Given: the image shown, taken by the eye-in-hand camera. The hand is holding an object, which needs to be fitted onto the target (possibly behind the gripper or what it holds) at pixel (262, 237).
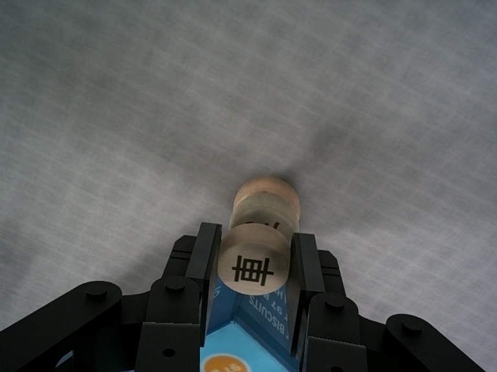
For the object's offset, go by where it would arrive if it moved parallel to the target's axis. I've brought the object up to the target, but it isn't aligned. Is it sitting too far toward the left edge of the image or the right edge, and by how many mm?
The left edge, 2 mm
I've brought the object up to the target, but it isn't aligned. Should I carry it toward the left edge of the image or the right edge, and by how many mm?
The right edge, 2 mm
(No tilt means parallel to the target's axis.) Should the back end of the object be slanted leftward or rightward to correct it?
It should be slanted leftward.
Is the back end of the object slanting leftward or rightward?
It slants rightward.
